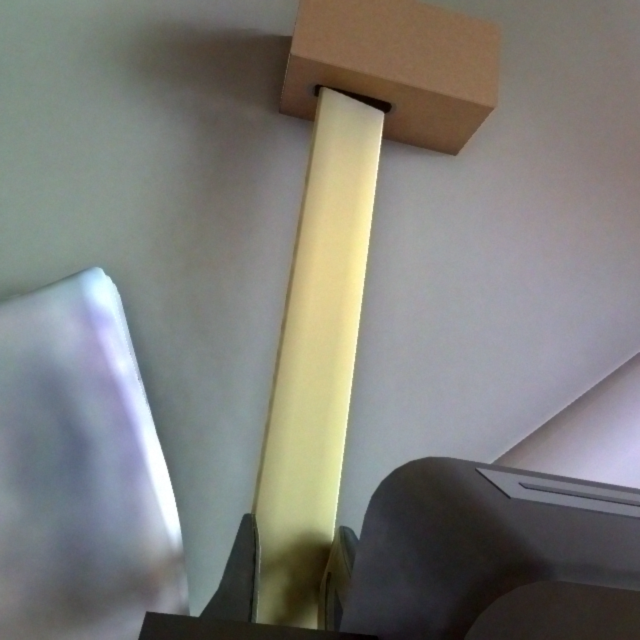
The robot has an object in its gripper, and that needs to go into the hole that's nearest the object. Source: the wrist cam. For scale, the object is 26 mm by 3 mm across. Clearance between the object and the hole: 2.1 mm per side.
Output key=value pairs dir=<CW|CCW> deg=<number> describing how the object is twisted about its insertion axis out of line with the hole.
dir=CW deg=12
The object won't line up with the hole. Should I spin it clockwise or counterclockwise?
Spin it 12° counterclockwise.
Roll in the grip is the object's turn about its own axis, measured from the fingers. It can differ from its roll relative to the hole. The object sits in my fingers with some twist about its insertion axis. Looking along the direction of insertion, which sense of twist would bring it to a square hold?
Counterclockwise
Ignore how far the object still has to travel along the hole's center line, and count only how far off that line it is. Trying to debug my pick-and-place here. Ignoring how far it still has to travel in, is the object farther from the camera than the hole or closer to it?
Closer
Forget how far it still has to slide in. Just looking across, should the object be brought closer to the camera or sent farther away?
farther away
